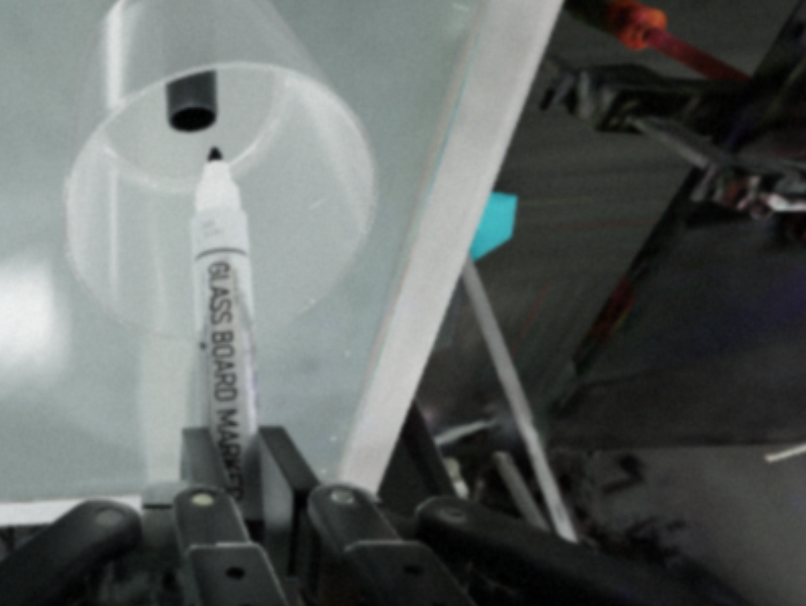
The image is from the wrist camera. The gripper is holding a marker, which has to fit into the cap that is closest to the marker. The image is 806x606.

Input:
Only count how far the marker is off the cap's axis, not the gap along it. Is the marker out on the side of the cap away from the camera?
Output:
No
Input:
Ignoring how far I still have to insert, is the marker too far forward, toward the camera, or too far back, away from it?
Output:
It's too far forward.
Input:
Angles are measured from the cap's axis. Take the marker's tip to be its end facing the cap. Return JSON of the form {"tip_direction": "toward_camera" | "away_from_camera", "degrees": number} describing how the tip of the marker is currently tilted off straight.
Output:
{"tip_direction": "away_from_camera", "degrees": 7.0}
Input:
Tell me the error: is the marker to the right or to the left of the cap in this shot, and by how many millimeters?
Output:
To the right, 6 millimeters
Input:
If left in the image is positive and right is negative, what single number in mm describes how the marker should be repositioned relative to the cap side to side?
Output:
+6 mm
